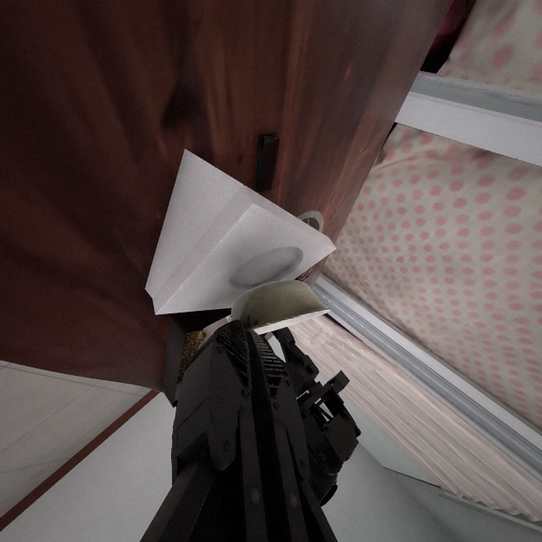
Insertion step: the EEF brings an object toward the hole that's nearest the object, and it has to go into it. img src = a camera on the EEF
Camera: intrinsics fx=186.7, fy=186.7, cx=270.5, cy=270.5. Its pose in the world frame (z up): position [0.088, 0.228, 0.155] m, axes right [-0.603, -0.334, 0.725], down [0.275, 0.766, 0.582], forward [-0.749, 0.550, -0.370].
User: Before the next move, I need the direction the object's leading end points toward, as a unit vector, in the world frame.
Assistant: [-0.34, -0.41, -0.84]
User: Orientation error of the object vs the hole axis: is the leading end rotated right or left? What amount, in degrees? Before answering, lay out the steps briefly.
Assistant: Leading end at (268, 289)
30 mm back along its center line: (275, 316)
If it were straight, that would be at (279, 314)
The difference has a component of 4.4 px left
At about 0.96 px/mm, that's 4.4 / 0.96 = 4.6 mm
Its tail end leans asin(4.6 / 30) = 9° that way, so its leading end points right
Final answer: Right, 9°
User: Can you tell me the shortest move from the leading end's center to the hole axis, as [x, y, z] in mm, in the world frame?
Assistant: [1.5, -11.2, 2.9]
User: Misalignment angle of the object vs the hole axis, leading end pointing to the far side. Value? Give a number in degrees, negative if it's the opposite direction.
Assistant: -4
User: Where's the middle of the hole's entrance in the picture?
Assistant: (267, 272)
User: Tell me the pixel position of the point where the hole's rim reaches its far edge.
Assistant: (272, 284)
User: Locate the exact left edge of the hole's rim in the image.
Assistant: (230, 289)
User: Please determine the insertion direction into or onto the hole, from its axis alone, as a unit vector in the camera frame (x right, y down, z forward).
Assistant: [-0.40, -0.82, 0.40]
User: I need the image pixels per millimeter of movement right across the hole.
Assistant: 0.9
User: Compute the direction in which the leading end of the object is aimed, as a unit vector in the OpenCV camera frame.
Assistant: [-0.27, -0.90, 0.34]
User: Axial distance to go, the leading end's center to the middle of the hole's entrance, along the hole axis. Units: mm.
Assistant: 15.0 mm
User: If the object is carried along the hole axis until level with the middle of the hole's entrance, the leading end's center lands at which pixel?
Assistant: (263, 278)
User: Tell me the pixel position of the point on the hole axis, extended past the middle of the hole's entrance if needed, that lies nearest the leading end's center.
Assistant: (272, 284)
